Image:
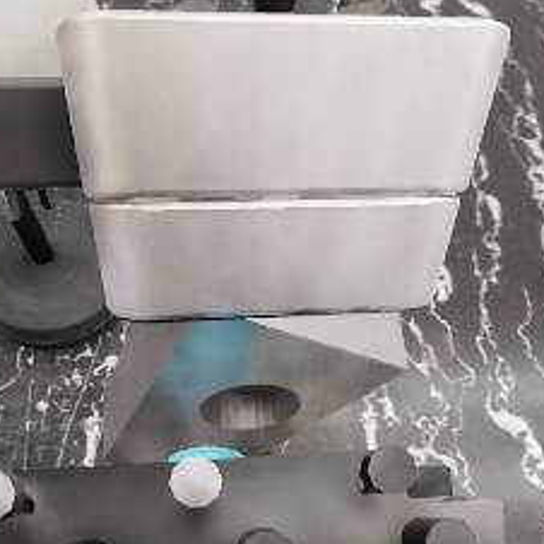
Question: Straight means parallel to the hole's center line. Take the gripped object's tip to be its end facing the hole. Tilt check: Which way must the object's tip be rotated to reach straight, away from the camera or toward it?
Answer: The tip must be rotated 8° toward the camera.

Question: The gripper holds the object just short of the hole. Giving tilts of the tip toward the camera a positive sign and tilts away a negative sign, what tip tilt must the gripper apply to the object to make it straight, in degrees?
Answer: +8°

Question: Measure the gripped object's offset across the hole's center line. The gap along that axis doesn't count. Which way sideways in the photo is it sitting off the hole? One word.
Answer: left

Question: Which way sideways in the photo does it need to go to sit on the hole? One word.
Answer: right
